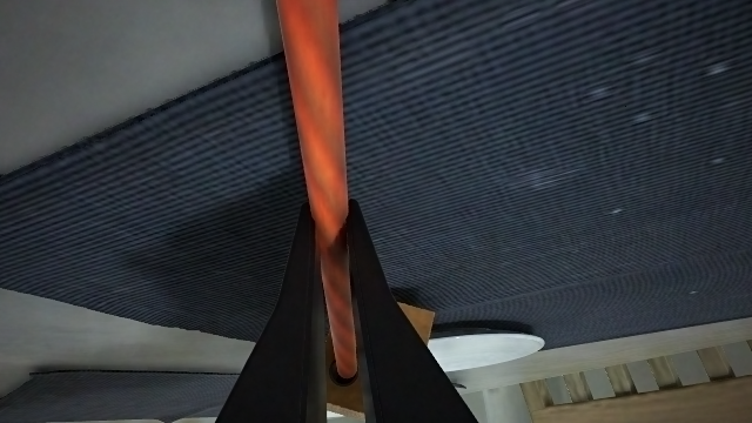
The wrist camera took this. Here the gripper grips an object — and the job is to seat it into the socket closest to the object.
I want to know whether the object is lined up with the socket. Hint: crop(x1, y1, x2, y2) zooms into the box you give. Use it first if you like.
crop(300, 303, 420, 423)
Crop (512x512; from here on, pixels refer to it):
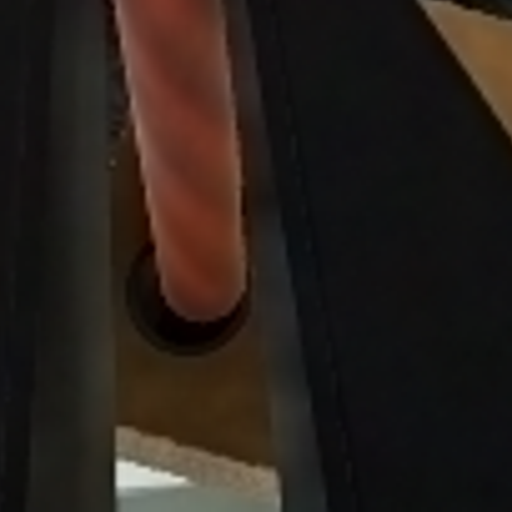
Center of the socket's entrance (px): (189, 290)
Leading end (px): (203, 280)
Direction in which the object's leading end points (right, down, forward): [-0.01, 0.53, 0.85]

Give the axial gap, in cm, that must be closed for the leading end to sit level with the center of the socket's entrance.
Hard to tell when looking along the axis: roughly 0 to 1.3 cm. A look from the side would help.
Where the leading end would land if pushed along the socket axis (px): (204, 286)
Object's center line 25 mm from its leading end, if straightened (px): (195, 237)

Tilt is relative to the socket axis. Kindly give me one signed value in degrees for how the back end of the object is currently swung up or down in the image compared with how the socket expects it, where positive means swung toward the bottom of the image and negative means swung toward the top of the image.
-7°

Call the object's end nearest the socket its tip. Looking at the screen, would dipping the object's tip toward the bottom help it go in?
No
